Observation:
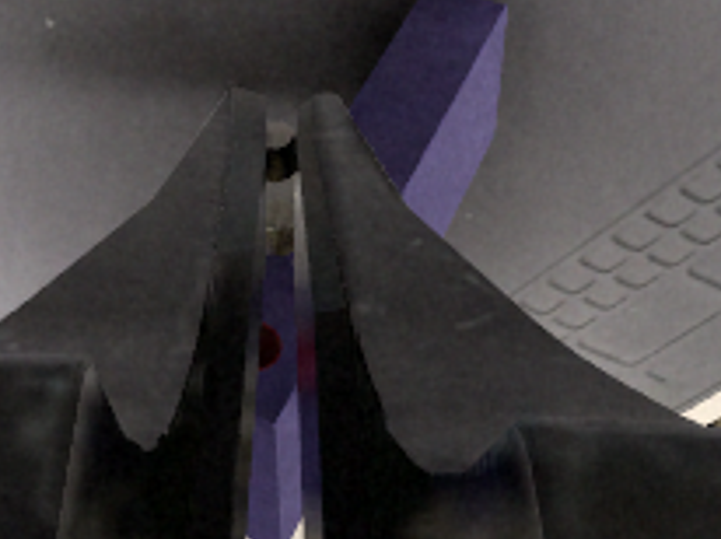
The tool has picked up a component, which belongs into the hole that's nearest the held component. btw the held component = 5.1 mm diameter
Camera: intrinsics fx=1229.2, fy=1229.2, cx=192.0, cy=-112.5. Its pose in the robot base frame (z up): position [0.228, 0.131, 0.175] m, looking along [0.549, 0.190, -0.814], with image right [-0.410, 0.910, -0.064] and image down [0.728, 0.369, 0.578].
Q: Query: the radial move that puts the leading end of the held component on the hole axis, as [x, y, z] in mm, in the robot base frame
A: [1.7, -3.2, 5.4]
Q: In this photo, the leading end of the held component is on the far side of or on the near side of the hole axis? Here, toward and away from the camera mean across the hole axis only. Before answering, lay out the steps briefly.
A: Leading end at x=278, y=242, hole at x=253, y=346
Gap along the axis ≈ 14.0 mm
Pushed straight in, it lands at x=281, y=310
Its miss has a component of 34.0 px to the far side
Scale that way ≈ 6.63 px/mm
Offset = 34.0 / 6.63 = 5.1 mm
Final answer: far side
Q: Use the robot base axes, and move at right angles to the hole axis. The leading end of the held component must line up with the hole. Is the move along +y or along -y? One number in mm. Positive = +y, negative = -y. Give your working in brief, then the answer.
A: Move right ≈ -3.9 mm, along [-0.47, 0.88, -0.06]
Move to the far side ≈ -5.1 mm, along [0.03, -0.06, -1.00]
y: -3.9 × 0.88 + -5.1 × -0.06 = -3.1 mm
Final answer: -3.1
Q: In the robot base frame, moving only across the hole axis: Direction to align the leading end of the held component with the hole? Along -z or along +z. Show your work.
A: Move right ≈ -3.9 mm, along [-0.47, 0.88, -0.06]
Move to the far side ≈ -5.1 mm, along [0.03, -0.06, -1.00]
z: -3.9 × -0.06 + -5.1 × -1.0 = 5.3 mm
Final answer: +z
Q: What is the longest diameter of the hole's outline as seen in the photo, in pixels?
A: 52 px
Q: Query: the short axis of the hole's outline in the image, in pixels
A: 45 px
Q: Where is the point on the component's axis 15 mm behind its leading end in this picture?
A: x=275, y=161
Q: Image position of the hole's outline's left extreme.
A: x=227, y=347
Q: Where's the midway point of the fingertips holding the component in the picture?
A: x=277, y=83
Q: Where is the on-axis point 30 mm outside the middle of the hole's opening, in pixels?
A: x=242, y=189
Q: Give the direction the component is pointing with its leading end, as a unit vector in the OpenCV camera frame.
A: [0.07, 0.81, 0.58]
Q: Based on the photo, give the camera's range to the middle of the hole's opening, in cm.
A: 17.0 cm
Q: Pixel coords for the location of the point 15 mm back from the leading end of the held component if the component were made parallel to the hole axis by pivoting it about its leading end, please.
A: x=274, y=160
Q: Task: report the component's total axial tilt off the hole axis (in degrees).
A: 0°
